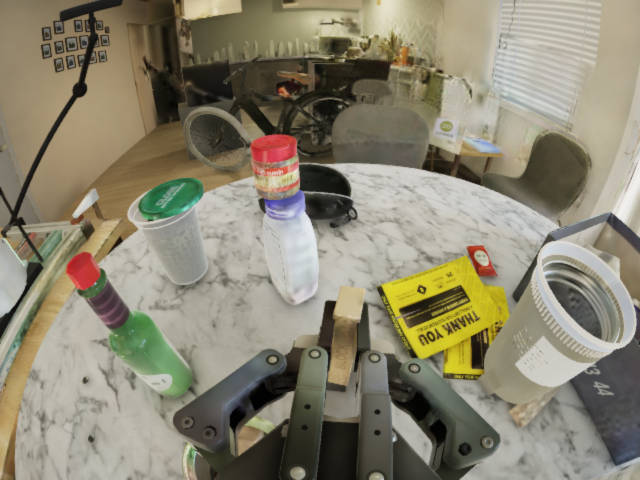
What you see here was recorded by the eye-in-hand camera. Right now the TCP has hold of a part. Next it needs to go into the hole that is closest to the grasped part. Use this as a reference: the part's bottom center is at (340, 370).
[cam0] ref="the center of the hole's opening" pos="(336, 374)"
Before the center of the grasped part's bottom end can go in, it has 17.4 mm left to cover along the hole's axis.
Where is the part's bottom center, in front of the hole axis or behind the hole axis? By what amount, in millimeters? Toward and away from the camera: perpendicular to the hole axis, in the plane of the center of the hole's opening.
4 mm in front
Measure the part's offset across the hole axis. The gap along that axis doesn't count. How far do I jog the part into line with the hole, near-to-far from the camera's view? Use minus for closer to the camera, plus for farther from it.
+4 mm
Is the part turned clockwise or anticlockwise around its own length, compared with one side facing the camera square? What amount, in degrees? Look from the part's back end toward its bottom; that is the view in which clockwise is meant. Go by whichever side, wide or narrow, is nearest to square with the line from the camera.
4° clockwise
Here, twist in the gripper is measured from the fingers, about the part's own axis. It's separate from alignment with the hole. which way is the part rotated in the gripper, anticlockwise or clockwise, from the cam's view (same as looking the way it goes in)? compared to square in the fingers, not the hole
clockwise
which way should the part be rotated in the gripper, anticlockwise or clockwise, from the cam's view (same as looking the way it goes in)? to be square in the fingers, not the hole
anticlockwise
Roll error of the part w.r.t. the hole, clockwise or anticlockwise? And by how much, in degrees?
7° clockwise
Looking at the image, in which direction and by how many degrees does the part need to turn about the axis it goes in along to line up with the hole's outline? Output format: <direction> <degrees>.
counterclockwise 7
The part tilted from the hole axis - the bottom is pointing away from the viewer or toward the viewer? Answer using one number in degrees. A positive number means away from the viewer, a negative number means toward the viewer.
-7
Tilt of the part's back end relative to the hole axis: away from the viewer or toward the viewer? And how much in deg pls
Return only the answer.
7° away
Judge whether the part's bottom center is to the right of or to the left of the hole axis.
right
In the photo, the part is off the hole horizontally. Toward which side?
The right side
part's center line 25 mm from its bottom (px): (343, 352)
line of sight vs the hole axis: 23°
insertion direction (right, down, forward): [0.00, 0.77, 0.64]
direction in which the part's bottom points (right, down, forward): [-0.02, 0.84, 0.54]
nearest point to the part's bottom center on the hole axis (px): (337, 365)
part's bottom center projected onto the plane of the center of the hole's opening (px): (339, 379)
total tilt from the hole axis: 7°
